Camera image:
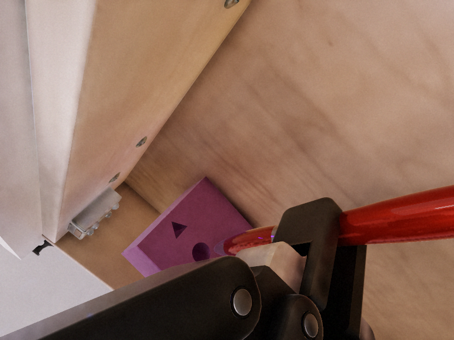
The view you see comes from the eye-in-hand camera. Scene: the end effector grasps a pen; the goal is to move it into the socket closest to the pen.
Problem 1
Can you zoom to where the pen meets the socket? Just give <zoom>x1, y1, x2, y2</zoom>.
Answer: <zoom>180, 210, 280, 310</zoom>
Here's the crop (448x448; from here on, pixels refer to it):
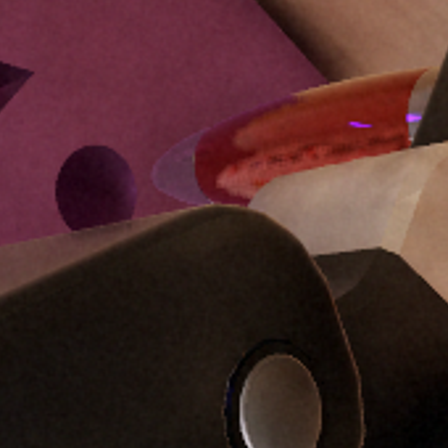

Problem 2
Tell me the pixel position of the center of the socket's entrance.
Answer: (96, 192)

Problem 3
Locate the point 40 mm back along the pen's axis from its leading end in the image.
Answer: (362, 144)

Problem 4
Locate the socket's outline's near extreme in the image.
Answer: (56, 201)

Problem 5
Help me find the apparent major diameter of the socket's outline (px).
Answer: 96 px

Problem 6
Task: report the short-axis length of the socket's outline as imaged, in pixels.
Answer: 81 px

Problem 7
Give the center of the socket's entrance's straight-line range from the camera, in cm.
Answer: 17.5 cm

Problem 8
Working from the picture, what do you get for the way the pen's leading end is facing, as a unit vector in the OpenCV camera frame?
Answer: [-0.56, 0.33, 0.76]

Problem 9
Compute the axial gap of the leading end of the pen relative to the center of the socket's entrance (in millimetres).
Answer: 22.4 mm

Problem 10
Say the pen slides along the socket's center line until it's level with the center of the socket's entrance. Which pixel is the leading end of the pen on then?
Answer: (85, 194)

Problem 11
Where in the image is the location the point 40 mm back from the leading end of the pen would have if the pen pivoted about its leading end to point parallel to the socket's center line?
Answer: (356, 129)

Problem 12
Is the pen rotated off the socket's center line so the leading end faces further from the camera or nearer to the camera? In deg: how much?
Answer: Nearer, 0.5°

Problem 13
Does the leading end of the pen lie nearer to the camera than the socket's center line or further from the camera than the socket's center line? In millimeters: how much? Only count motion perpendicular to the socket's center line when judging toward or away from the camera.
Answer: Nearer, 2.0 mm

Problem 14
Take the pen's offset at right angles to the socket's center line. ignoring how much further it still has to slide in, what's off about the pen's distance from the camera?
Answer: it's too close
